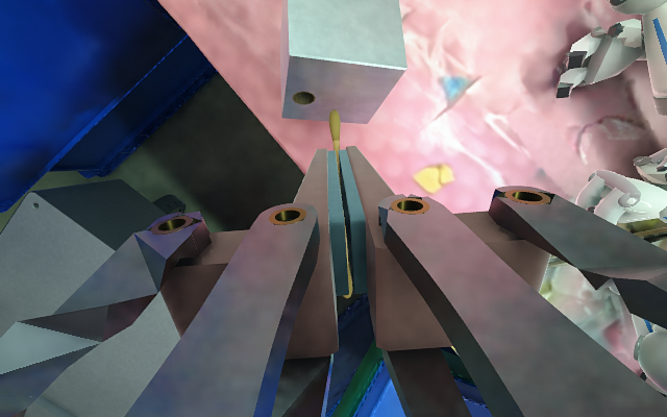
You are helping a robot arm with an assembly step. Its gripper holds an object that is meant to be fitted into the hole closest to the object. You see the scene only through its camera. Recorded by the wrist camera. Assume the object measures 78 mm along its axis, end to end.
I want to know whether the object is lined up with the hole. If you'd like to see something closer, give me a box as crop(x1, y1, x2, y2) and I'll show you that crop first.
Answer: crop(260, 60, 390, 190)
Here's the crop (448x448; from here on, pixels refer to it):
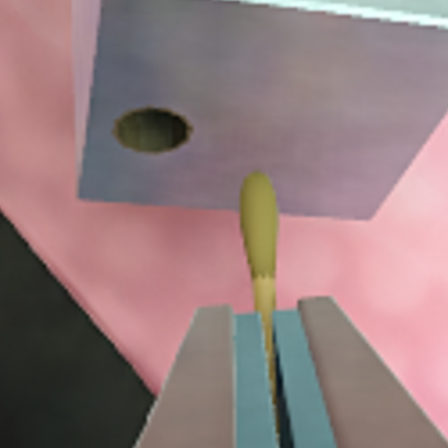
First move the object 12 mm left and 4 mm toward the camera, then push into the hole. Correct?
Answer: Not yet. Swing the object's rear end 7° toward the camera, pivoting on its leading end. Then make that move, and slide it straight in.
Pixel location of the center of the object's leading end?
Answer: (255, 172)
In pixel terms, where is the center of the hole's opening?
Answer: (152, 131)
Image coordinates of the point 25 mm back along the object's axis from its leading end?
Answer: (270, 374)
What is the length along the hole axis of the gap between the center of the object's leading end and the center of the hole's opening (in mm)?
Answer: 4 mm
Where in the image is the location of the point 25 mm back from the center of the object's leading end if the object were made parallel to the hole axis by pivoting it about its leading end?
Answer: (268, 367)
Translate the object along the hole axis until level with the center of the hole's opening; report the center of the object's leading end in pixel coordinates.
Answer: (254, 145)
